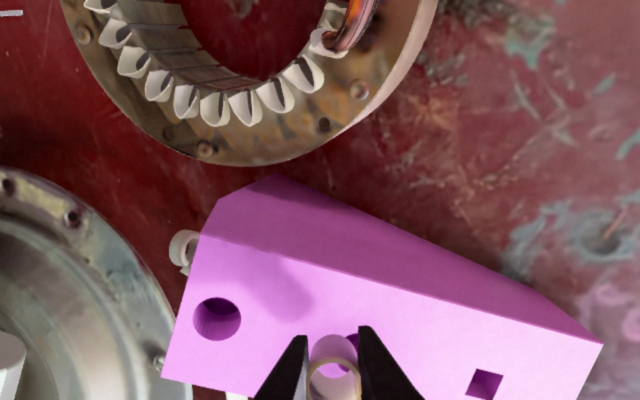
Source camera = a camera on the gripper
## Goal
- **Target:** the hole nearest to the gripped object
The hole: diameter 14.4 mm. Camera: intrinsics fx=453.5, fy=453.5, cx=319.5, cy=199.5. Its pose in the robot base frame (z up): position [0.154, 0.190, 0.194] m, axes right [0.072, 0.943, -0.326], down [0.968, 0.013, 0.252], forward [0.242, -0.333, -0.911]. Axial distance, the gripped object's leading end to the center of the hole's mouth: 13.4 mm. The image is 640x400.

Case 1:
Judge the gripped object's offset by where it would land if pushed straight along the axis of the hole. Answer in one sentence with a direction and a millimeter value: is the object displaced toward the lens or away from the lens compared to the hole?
It is displaced 9.6 mm toward the lens.
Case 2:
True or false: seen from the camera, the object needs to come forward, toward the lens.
False
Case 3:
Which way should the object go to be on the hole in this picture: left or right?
right
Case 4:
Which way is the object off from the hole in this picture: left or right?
left
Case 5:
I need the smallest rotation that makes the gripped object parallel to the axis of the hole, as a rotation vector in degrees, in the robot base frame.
[-5, 18, -8]
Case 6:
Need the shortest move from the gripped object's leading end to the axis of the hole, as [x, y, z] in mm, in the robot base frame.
[8.4, 7.8, -3.5]
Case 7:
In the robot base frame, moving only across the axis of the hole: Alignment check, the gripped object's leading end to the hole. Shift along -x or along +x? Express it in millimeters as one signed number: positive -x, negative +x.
-8.4
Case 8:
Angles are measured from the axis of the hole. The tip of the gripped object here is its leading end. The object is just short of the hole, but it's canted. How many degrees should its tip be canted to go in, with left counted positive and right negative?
+2°
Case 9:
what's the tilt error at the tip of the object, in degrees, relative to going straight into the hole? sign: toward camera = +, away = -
-20°
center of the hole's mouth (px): [357, 353]
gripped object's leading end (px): [333, 357]
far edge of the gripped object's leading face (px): [339, 381]
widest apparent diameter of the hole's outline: 46 px
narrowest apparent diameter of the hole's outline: 40 px
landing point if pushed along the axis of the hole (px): [328, 333]
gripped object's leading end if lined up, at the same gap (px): [365, 380]
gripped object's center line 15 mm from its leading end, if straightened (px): [340, 392]
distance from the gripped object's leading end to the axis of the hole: 11.9 mm
